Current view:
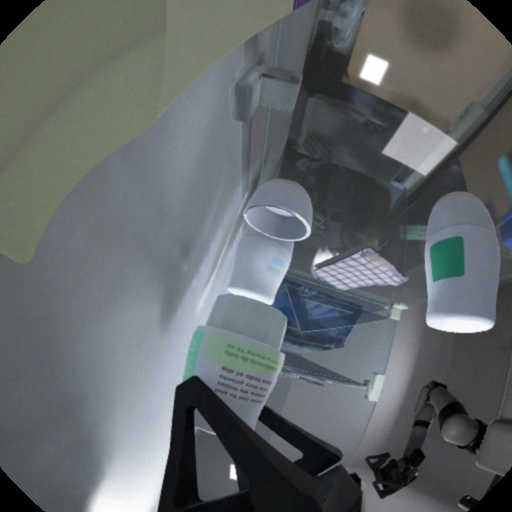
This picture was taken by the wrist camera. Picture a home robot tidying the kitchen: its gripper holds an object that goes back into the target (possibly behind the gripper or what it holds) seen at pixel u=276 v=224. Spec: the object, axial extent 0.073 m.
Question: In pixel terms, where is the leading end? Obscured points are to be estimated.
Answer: (251, 310)

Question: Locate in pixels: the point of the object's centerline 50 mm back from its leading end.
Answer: (224, 388)

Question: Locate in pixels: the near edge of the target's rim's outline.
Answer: (281, 209)

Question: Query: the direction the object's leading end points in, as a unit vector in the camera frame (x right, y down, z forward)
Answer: [0.30, -0.82, 0.50]

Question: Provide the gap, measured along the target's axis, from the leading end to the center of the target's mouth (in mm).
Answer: 68 mm

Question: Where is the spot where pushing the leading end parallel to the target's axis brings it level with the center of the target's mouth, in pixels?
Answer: (282, 216)

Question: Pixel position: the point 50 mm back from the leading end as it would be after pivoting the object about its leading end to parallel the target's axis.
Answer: (225, 386)

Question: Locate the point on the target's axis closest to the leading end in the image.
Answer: (247, 311)

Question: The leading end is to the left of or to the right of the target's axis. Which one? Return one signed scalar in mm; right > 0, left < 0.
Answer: +2

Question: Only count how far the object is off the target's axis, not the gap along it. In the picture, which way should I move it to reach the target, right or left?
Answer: left

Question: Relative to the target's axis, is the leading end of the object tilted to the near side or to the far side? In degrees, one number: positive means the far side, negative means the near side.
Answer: +12

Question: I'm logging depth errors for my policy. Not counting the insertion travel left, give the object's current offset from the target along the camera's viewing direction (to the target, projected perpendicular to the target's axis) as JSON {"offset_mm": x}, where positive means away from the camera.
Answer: {"offset_mm": -16}

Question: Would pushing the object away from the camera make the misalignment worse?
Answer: No
